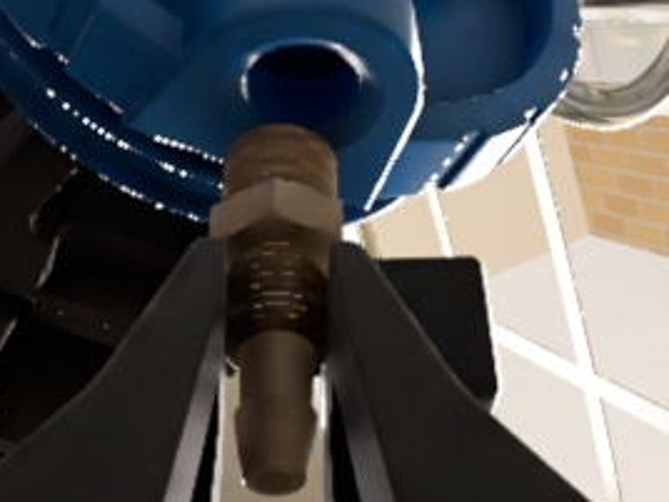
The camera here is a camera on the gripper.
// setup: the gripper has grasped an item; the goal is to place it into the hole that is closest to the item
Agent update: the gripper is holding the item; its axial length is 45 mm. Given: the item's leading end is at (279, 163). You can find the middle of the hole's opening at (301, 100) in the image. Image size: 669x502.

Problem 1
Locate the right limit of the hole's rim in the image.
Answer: (376, 100)
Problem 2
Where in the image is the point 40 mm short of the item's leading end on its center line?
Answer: (275, 442)
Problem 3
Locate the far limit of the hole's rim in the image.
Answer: (300, 150)
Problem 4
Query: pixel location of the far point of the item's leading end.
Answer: (279, 203)
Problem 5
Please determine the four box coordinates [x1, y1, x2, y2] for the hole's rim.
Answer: [226, 44, 375, 150]
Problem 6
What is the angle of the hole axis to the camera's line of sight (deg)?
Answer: 45 deg
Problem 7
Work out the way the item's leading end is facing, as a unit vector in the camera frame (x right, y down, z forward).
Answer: [0.03, -0.57, 0.82]
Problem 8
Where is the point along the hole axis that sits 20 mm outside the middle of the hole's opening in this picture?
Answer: (301, 237)
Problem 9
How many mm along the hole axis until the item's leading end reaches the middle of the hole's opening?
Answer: 2 mm
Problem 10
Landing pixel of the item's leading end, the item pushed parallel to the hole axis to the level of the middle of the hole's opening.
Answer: (280, 152)
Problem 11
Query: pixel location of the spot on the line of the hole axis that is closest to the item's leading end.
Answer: (301, 110)
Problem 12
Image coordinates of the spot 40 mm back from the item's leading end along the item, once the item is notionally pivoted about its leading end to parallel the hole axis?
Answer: (273, 465)
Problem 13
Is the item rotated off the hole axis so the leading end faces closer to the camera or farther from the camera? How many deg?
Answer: farther, 7 deg
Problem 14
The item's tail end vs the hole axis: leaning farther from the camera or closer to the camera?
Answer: closer
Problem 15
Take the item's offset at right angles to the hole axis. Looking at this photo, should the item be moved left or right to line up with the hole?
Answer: It should be moved right.
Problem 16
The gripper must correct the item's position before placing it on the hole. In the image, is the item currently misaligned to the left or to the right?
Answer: To the left
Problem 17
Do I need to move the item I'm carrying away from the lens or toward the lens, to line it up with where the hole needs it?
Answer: I need to move it toward the lens.
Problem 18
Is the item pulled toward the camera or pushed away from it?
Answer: pushed
